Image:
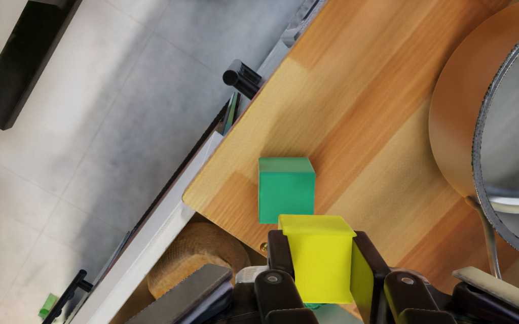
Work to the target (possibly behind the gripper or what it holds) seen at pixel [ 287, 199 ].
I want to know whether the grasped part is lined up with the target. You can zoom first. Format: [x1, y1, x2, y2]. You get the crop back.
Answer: [200, 114, 410, 324]
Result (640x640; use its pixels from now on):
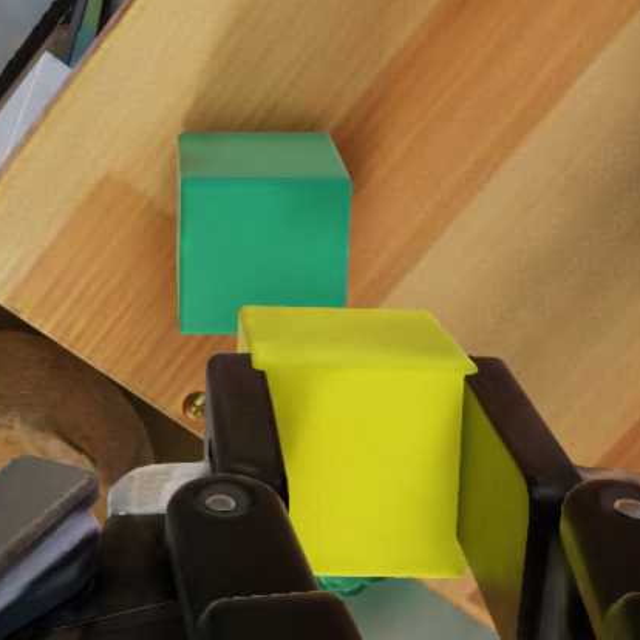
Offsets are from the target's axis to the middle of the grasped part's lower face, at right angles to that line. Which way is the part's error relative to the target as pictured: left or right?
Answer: Right
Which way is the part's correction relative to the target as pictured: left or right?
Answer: Left
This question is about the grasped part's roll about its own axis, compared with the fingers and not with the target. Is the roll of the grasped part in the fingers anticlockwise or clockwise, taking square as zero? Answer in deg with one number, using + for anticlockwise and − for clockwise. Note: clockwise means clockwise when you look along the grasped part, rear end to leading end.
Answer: 0
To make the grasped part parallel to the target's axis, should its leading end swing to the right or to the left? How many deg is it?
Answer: right, 2°
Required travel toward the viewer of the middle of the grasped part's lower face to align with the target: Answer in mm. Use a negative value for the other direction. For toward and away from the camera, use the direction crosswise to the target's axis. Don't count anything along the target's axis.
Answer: 13.0
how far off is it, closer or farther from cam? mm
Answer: farther, 13.0 mm
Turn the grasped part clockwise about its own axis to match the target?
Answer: no
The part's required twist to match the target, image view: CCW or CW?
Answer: CCW
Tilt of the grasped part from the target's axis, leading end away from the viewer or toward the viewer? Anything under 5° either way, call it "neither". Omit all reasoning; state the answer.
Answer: away
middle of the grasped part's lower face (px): [330, 399]
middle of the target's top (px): [265, 259]
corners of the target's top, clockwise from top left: [181, 179], [352, 180], [344, 335], [180, 336]
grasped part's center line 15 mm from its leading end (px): [345, 433]
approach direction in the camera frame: [-0.02, -0.29, 0.96]
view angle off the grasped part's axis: 20°
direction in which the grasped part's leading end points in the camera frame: [-0.02, -0.12, 0.99]
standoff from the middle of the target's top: 28.5 mm
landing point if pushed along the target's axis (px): [307, 319]
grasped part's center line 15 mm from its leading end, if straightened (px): [345, 451]
